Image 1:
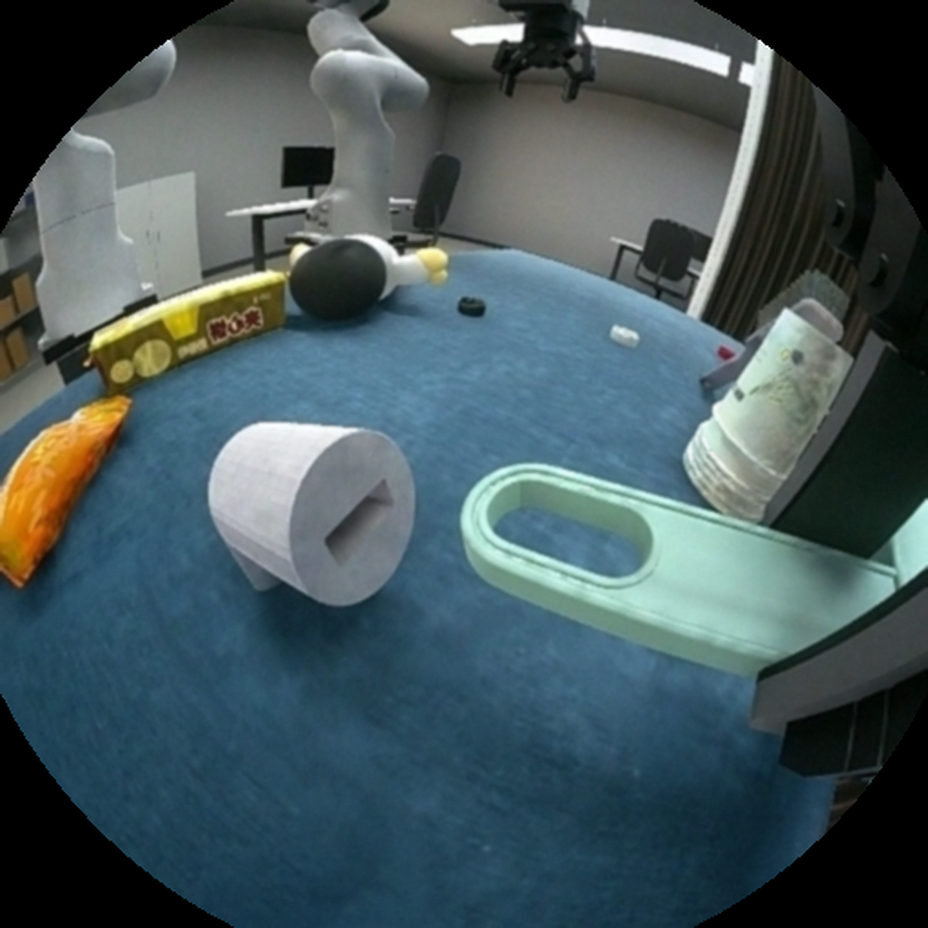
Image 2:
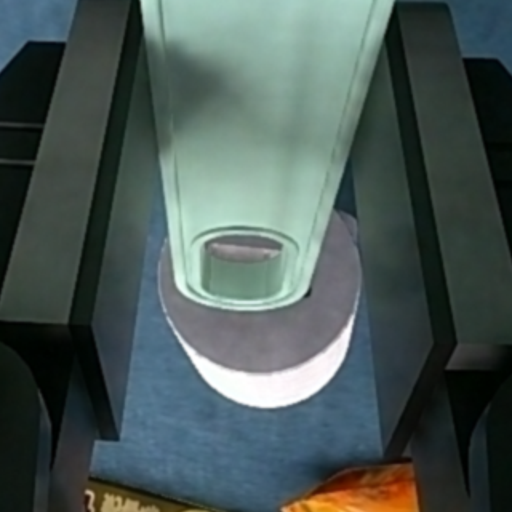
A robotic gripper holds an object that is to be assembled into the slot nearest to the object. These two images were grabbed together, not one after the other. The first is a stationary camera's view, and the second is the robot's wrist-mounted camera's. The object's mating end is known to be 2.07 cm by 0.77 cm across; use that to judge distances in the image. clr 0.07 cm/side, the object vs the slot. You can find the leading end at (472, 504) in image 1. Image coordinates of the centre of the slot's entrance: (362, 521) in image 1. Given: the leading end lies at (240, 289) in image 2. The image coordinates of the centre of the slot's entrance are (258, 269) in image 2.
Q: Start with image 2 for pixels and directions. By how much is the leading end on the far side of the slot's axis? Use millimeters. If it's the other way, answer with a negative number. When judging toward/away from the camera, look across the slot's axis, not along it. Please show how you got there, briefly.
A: Image 2: leading end at (240, 289), slot at (258, 269)
Image 1: leading end at (472, 504), slot at (362, 521)
Let g be the gap along the axis, d the offset away from image 2's camera, and s the offset to the right in image 2
s ≈ -4.0 mm
In image 2 it looks -2.7 mm out along the axis: 0.29 g + 0.96 d + 0.04 s = -2.7
In image 1 it looks 15.8 mm out along the axis: 0.74 g + 0.64 d - 0.2 s = 15.8
Solving: g = 30.5 mm, d = -11.9 mm
Answer: -11.9
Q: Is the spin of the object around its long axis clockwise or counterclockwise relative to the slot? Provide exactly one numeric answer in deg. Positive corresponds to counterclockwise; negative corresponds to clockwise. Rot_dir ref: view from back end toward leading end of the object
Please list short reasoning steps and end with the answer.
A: Across its leading end, its midline runs from (207, 288) to (273, 291)
Matched to the slot, that would run from (207, 284) to (272, 294)
So it's rolled about 6° counterclockwise
Answer: +6
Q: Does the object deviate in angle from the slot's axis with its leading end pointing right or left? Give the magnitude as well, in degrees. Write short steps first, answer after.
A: Leading end at (240, 289)
50 mm back along its center line: (255, 119)
If it were straight, that would be at (208, 165)
The difference has a component of 55.4 px right
At about 8.98 px/mm, that's 55.4 / 8.98 = 6.2 mm
Its back end leans asin(6.2 / 50) = 7° that way, so its leading end points left
Answer: left, 7°
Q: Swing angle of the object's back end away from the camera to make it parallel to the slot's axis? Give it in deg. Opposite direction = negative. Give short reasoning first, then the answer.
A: If it were straight, the object would be seen about 16° from end-on
It's seen about 22° from end-on
Its back end leans 22 - 16 = 6° away from the camera, so its leading end points toward the camera
Answer: -6
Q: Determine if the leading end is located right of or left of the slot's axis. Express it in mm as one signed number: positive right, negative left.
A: -4.0
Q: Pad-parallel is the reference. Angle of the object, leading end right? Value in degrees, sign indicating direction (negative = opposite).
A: -1
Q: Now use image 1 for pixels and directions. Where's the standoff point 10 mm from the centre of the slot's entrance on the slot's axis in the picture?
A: (396, 531)
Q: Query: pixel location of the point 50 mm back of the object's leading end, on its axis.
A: (773, 606)
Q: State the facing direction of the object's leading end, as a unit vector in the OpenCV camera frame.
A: [-0.85, -0.27, 0.45]
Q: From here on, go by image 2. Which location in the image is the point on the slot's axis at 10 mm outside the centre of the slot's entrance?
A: (255, 254)
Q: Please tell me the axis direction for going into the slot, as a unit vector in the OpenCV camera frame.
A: [0.08, 0.47, 0.88]
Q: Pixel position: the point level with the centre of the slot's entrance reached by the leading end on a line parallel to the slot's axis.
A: (251, 332)
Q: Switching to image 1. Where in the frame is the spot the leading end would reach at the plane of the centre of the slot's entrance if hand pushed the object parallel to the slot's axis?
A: (341, 477)
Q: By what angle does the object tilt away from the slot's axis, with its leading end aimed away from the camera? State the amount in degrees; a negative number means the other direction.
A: -2
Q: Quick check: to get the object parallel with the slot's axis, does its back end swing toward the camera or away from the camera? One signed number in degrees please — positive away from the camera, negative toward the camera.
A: -2
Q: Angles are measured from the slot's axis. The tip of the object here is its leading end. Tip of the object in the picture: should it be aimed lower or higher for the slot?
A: lower
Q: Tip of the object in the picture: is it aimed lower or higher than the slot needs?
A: higher
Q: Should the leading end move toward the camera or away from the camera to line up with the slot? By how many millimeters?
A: away, 9.7 mm
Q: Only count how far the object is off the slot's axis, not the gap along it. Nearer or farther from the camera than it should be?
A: nearer
